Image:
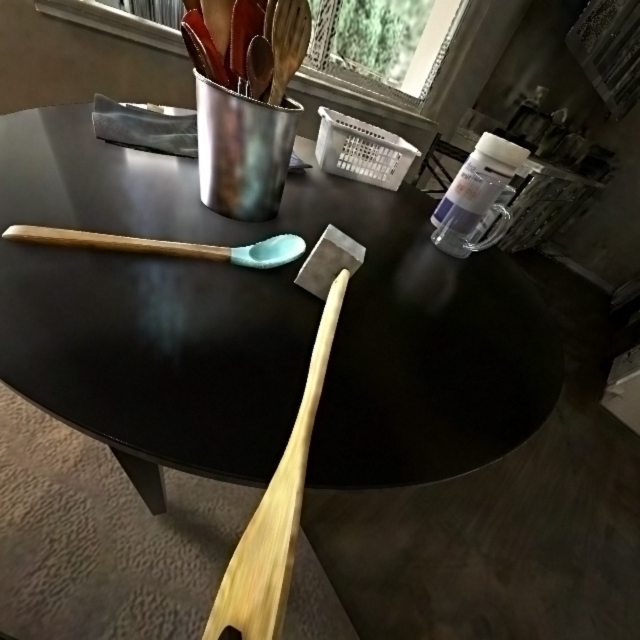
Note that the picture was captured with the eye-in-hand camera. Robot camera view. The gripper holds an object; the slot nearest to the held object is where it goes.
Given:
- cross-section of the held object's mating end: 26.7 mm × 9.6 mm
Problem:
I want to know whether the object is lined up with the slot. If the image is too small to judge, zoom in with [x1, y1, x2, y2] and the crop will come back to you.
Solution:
[290, 240, 410, 360]
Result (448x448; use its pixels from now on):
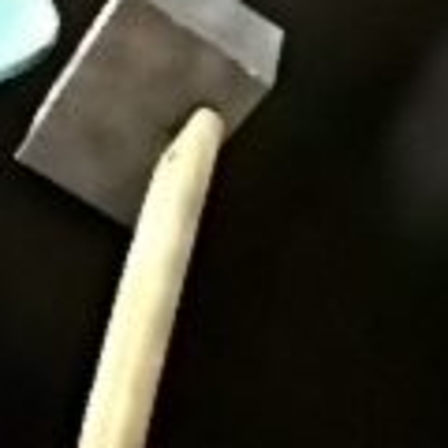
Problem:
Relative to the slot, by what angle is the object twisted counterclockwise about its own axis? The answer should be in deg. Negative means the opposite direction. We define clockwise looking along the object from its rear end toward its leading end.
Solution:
1
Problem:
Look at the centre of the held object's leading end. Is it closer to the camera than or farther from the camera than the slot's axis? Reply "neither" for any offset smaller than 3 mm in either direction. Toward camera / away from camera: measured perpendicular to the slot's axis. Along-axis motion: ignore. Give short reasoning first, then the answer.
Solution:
Leading end at [191, 141], slot at [184, 131]
Gap along the axis ≈ 18.5 mm
Pushed straight in, it lands at [200, 110]
Its miss has a component of 24.6 px closer to the camera
Scale that way ≈ 2.72 px/mm
Offset = 24.6 / 2.72 = 9.0 mm
Answer: Closer
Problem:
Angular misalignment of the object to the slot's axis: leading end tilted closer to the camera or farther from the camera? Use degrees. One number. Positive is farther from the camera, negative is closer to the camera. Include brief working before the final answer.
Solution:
If it were straight, the object would be seen about 33° from end-on
It's seen about 33° from end-on
Its rear end leans 33 - 33 = 0°
Answer: 0
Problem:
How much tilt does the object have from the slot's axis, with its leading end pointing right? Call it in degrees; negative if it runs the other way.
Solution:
-1
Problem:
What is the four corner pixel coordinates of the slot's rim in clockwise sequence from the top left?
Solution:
[194, 91], [222, 110], [175, 168], [148, 151]
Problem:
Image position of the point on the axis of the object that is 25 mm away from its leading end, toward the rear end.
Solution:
[179, 189]
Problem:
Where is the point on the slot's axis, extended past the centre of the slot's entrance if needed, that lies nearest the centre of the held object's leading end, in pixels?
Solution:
[175, 162]
